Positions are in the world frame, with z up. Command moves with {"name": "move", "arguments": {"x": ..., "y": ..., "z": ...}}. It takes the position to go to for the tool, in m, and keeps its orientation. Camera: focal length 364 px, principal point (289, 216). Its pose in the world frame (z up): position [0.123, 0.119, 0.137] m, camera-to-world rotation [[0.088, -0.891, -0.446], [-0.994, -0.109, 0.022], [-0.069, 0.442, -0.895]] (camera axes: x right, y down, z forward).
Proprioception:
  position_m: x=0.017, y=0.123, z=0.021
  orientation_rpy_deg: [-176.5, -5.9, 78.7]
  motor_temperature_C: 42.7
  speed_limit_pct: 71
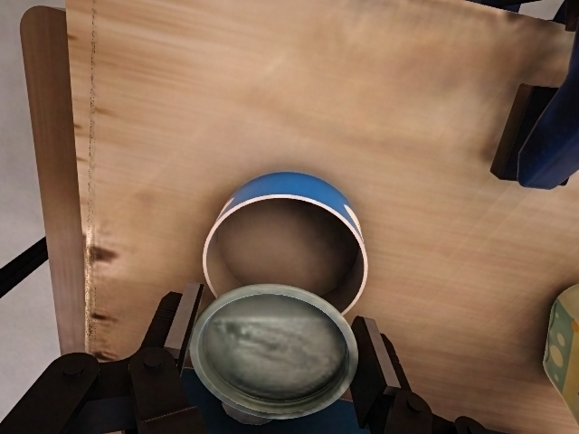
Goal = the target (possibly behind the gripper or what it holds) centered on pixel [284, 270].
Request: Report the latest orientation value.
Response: [-176.5, -5.9, 78.7]

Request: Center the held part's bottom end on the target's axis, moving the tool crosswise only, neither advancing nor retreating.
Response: {"name": "move", "arguments": {"x": 0.051, "y": 0.122, "z": 0.021}}
